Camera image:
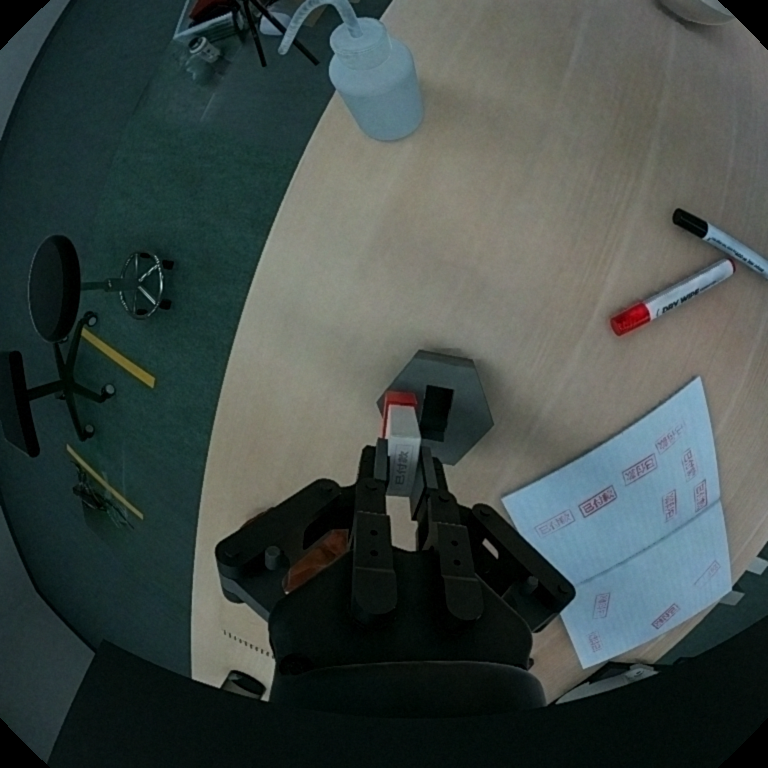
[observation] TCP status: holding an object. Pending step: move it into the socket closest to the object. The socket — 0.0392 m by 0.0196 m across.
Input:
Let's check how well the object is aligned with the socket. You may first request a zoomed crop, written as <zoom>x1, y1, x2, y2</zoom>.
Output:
<zoom>310, 310, 490, 490</zoom>
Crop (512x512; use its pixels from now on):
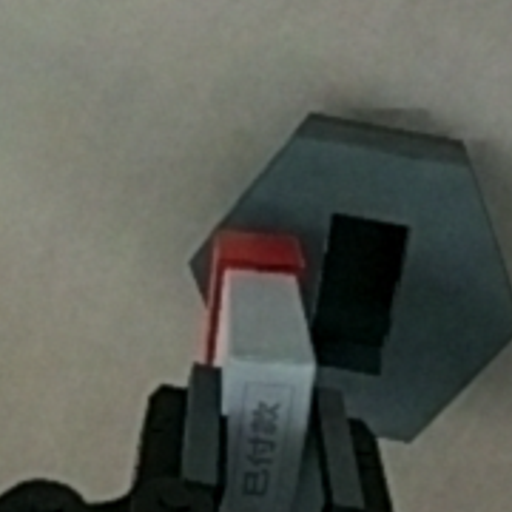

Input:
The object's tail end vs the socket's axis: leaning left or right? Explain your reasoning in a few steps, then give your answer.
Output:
Leading end at (247, 310)
50 mm back along its center line: (256, 408)
If it were straight, that would be at (206, 398)
The difference has a component of 50.2 px right
At about 5.38 px/mm, that's 50.2 / 5.38 = 9.3 mm
Its tail end leans asin(9.3 / 50) = 11° that way, so its leading end points left
Final answer: right

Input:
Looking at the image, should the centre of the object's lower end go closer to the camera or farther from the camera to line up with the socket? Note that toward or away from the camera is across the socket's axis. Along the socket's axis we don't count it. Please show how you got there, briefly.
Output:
Leading end at (247, 310), socket at (356, 296)
Gap along the axis ≈ 12.9 mm
Pushed straight in, it lands at (255, 293)
Its miss has a component of 26.6 px farther from the camera
Scale that way ≈ 3.89 px/mm
Offset = 26.6 / 3.89 = 6.8 mm
Final answer: closer

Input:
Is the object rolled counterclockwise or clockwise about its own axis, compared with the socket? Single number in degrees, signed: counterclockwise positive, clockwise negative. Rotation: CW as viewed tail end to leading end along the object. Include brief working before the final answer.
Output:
Across its leading end, its midline runs from (208, 307) to (286, 314)
Matched to the socket, that would run from (208, 305) to (286, 315)
So it's rolled about 2° counterclockwise
Final answer: +2

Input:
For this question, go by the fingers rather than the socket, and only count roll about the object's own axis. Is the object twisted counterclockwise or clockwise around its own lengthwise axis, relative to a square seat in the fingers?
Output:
counterclockwise
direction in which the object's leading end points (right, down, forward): [0.00, -0.27, 0.96]
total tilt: 11 degrees
